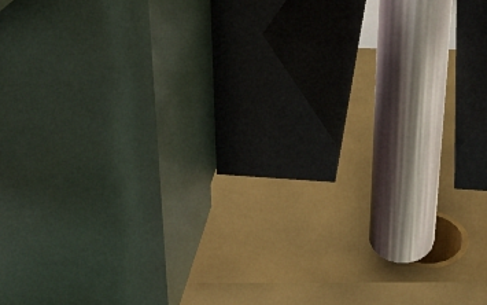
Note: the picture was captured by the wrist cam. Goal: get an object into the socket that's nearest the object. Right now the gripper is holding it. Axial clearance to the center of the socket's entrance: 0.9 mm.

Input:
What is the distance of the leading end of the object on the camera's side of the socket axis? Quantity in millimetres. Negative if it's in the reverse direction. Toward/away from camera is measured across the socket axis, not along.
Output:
1.8
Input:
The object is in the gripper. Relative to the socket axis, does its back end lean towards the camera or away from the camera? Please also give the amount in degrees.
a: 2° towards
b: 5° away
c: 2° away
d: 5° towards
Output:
d
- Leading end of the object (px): [401, 240]
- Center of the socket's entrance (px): [425, 238]
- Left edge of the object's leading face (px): [368, 238]
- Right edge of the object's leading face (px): [434, 242]
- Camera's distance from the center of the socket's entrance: 13.6 cm
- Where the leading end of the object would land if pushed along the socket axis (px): [401, 246]
